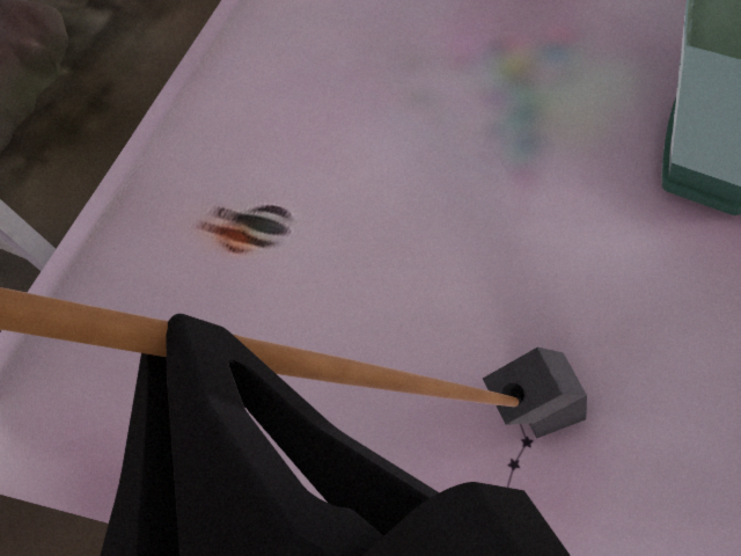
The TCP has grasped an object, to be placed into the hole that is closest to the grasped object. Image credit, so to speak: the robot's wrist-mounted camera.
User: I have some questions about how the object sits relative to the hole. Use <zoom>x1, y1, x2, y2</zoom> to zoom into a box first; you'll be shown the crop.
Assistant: <zoom>470, 320, 590, 440</zoom>
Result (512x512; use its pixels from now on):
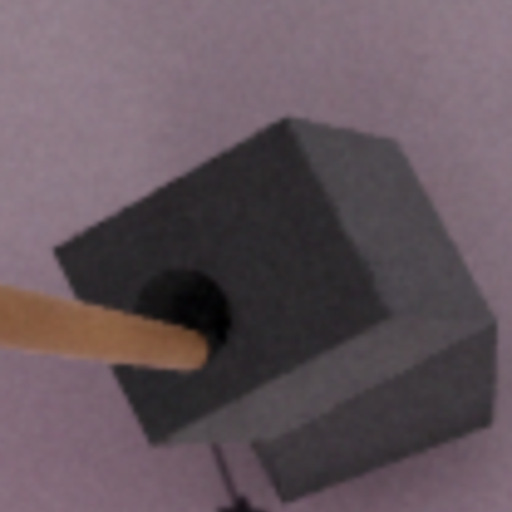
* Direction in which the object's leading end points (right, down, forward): [0.51, 0.20, 0.84]
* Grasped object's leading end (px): x=193, y=350
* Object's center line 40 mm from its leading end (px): x=35, y=322
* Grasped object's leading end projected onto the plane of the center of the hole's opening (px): x=234, y=351
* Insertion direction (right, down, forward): [0.49, 0.15, 0.86]
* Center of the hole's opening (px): x=181, y=318

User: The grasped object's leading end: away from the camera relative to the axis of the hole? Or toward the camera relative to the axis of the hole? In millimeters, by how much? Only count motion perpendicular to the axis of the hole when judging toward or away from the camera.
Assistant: Toward, 5.6 mm

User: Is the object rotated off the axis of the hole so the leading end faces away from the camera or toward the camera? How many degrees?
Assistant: Toward, 1°
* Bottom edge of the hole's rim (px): x=181, y=369
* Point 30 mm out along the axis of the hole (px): x=78, y=313
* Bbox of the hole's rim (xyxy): [134, 268, 230, 368]
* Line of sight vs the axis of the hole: 19°
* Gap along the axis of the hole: 13.0 mm
